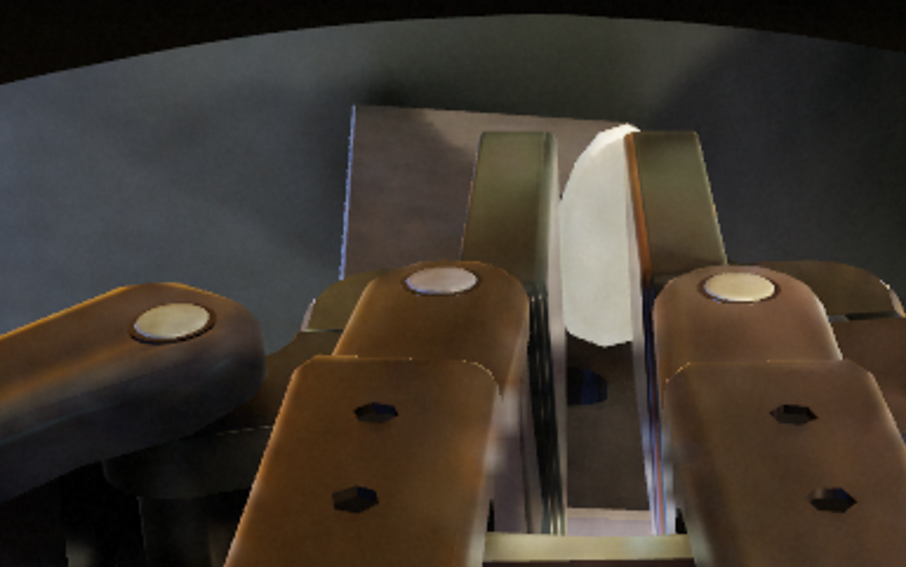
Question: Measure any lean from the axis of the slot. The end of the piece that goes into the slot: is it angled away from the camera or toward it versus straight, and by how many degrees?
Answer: Toward the camera, 7°
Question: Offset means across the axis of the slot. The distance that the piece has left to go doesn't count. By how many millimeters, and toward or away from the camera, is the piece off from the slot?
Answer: 3.5 mm away from the camera.
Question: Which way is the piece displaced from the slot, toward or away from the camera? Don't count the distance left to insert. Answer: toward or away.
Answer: away
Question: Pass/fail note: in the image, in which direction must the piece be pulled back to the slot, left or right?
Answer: Left
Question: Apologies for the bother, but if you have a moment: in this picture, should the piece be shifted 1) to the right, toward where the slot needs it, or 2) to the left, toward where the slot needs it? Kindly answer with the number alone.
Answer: 2
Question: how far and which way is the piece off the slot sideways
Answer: 7.3 mm right
